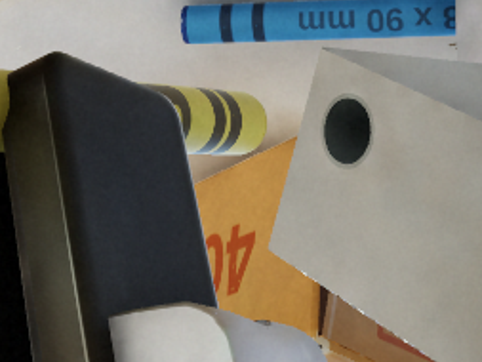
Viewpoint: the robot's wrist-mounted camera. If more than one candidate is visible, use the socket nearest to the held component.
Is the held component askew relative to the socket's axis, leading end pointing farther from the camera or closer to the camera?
Farther
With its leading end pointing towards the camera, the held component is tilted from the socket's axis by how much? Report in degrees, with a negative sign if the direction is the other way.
-21.0
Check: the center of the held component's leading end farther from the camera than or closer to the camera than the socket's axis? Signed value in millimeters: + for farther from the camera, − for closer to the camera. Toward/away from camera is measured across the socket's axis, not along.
-3.8
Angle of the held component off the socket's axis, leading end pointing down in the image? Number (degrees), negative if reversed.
-0.2
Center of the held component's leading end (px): [241, 123]
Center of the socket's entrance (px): [347, 131]
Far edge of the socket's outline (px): [324, 129]
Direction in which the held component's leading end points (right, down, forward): [0.55, 0.09, 0.83]
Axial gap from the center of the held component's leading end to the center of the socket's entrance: 22.5 mm
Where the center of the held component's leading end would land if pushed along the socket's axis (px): [366, 130]
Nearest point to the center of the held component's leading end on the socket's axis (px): [222, 123]
